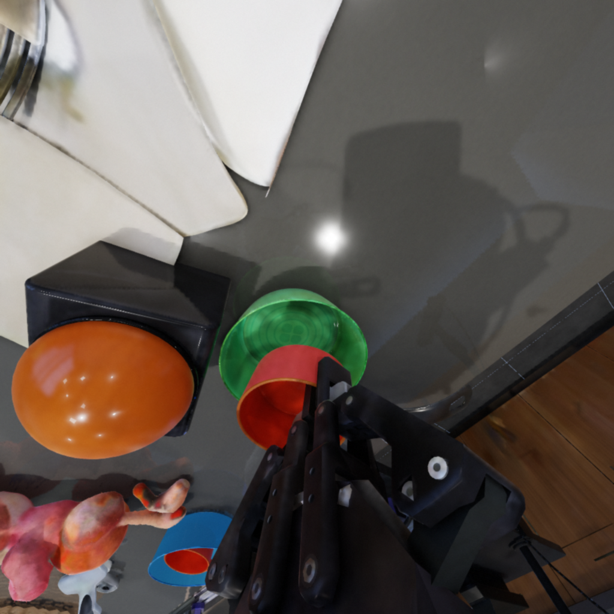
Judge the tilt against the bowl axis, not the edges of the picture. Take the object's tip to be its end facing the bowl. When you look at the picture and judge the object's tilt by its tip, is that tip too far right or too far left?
The tip is too far right.
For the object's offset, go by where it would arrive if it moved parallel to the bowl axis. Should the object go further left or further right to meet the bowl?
left
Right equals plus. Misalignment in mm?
4.4 mm
